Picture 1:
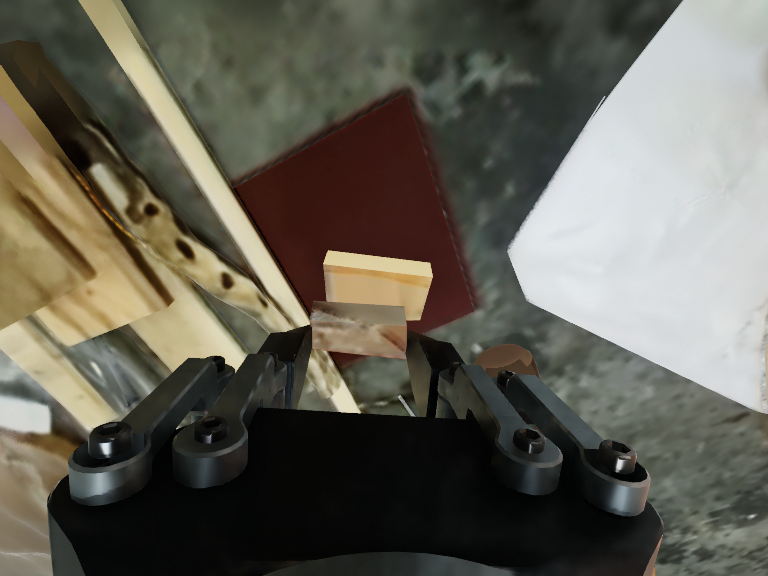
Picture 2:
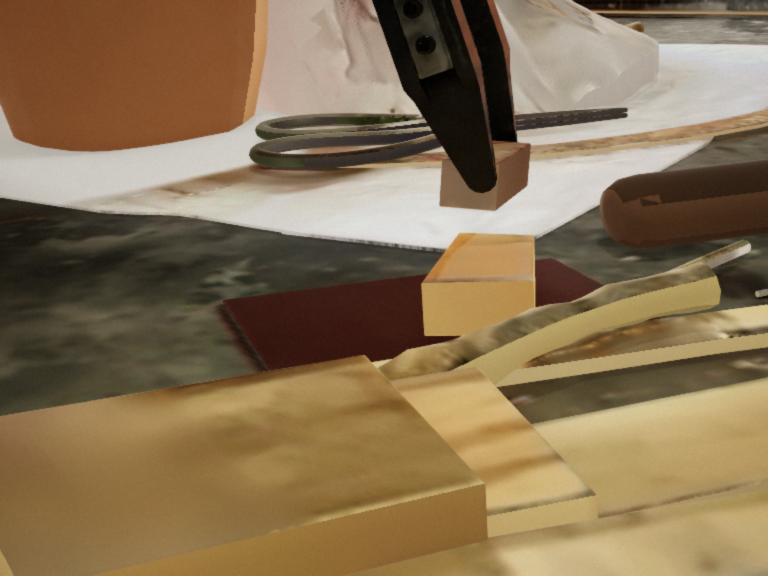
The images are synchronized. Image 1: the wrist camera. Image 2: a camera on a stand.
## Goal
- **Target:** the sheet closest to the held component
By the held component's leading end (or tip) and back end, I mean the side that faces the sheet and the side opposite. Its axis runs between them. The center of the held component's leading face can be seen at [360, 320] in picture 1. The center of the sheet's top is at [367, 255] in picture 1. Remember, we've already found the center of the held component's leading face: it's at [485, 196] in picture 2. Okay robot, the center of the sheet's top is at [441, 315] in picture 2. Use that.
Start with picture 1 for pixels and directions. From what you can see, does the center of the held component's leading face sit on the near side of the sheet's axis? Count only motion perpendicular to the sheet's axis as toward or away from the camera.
No

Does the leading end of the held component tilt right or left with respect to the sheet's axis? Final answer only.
Left

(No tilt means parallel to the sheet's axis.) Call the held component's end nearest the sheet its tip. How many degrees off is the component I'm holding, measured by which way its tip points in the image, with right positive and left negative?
-4°

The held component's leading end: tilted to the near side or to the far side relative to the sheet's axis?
Near side

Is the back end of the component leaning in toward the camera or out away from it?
away
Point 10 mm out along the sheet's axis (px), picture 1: [366, 263]
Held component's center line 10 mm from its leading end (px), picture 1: [360, 335]
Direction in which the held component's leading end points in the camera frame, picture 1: [-0.04, -0.57, 0.82]
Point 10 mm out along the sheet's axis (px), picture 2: [440, 284]
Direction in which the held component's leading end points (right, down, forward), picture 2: [-0.05, 0.96, 0.27]
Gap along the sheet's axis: 38 mm
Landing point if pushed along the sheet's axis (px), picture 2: [490, 316]
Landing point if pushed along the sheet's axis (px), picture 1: [365, 281]

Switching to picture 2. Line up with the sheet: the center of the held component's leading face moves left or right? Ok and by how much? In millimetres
15 mm left

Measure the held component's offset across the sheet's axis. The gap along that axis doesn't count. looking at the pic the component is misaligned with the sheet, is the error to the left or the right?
to the right
